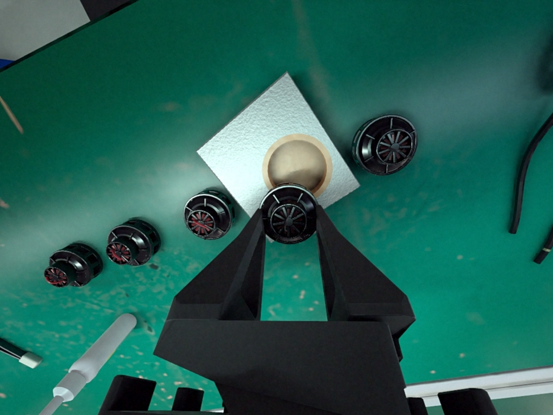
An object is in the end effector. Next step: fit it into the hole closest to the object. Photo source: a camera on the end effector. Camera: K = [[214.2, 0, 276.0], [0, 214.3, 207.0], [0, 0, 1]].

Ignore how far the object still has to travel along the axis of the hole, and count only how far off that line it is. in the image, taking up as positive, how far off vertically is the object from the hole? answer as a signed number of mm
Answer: -26.4 mm

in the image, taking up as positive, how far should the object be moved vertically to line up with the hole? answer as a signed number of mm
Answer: +26.4 mm

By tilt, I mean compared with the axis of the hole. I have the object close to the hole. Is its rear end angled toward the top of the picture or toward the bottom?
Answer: Top

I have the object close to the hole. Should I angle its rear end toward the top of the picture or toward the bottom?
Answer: Bottom
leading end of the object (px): (289, 209)
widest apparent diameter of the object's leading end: 56 px
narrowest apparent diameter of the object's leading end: 54 px
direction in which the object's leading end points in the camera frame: [0.07, -0.25, 0.96]
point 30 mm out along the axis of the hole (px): (297, 179)

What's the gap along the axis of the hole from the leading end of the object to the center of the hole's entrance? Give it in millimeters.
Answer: Hard to tell from nearly end-on: probably 0 to 12 mm. A side view would settle it.
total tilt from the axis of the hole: 4.2 deg
